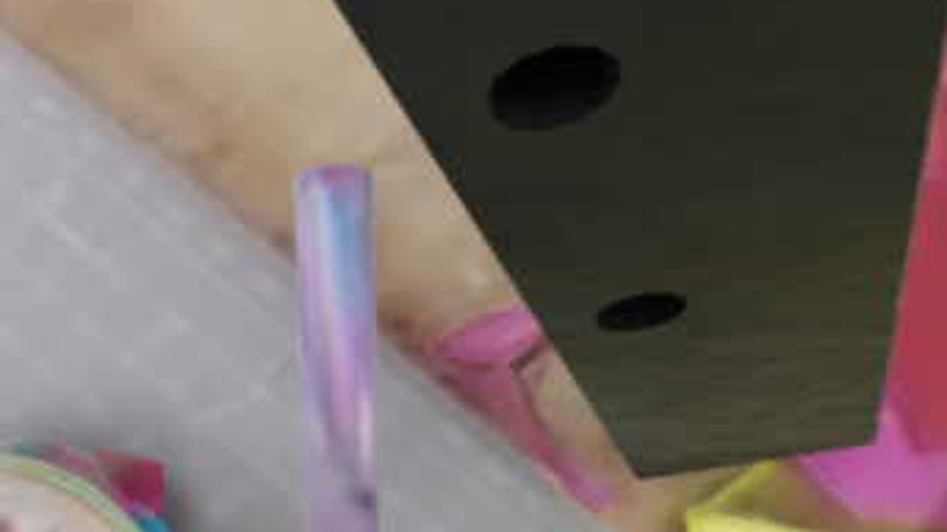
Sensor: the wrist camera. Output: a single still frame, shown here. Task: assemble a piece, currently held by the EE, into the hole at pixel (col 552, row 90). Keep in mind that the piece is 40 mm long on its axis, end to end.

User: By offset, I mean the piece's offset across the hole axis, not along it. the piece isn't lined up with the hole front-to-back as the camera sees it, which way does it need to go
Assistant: forward, toward the camera
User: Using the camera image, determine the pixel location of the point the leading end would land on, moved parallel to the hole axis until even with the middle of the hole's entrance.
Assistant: (331, 134)
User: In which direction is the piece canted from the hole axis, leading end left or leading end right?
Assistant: Right
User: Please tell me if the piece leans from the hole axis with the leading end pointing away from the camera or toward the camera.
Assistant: Toward
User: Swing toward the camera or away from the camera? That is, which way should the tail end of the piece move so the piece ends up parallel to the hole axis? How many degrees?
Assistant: 11 degrees toward
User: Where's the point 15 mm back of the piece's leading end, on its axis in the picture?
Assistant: (338, 383)
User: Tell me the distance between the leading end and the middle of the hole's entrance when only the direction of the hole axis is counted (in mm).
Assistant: 3
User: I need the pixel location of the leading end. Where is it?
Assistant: (333, 176)
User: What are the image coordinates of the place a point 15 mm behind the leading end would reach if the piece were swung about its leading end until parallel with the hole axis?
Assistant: (342, 373)
